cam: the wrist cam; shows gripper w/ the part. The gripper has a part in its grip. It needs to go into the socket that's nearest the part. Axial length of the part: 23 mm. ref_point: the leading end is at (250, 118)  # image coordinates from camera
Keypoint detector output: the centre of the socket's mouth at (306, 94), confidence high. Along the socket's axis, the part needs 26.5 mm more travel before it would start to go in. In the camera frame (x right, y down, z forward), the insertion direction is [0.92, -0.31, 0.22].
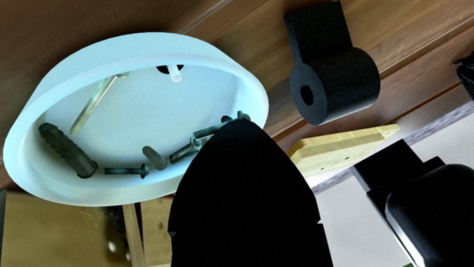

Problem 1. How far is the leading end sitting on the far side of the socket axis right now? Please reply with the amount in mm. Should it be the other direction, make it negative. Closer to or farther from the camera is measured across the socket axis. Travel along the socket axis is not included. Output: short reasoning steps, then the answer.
Leading end at (250, 118), socket at (306, 94)
Gap along the axis ≈ 26.5 mm
Pushed straight in, it lands at (308, 98)
Its miss has a component of 0.5 px closer to the camera
Scale that way ≈ 1.21 px/mm
Offset = 0.5 / 1.21 = 0.4 mm
Final answer: -0.4

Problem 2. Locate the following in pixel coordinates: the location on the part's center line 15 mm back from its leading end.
(213, 130)

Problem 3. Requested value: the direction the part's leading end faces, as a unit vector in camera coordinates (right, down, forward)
[0.92, -0.31, 0.24]

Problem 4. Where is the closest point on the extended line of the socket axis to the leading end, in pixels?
(248, 114)

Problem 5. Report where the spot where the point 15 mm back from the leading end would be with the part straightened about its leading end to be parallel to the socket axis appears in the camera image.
(213, 130)

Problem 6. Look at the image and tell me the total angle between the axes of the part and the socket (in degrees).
1
